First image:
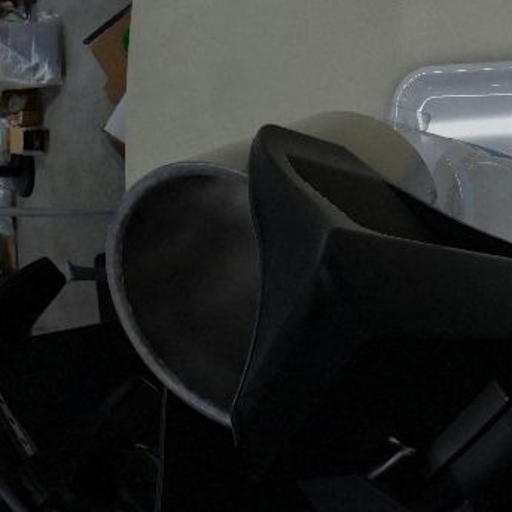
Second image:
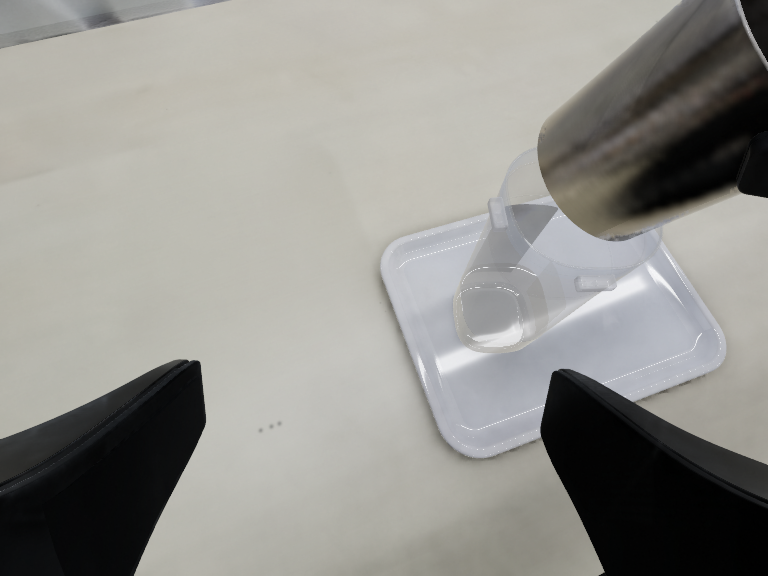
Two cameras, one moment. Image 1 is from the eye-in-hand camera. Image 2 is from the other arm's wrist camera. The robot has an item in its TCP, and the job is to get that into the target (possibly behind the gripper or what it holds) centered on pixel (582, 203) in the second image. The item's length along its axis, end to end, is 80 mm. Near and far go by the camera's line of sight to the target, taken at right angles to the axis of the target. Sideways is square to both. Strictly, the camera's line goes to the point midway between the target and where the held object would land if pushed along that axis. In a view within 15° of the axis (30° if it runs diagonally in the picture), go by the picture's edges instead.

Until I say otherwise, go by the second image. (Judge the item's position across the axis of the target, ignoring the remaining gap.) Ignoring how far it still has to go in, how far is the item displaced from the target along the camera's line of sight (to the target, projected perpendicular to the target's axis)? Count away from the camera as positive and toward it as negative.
+3.5 mm
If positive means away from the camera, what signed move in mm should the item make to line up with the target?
-3.5 mm
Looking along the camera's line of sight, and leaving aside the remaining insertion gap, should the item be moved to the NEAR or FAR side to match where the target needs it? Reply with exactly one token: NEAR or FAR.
NEAR
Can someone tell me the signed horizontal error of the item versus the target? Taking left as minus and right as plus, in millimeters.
-3.5 mm
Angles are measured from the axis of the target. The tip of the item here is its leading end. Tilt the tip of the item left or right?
Right
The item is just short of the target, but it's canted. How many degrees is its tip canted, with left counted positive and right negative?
+19°
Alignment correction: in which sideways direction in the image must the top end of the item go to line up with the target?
Left
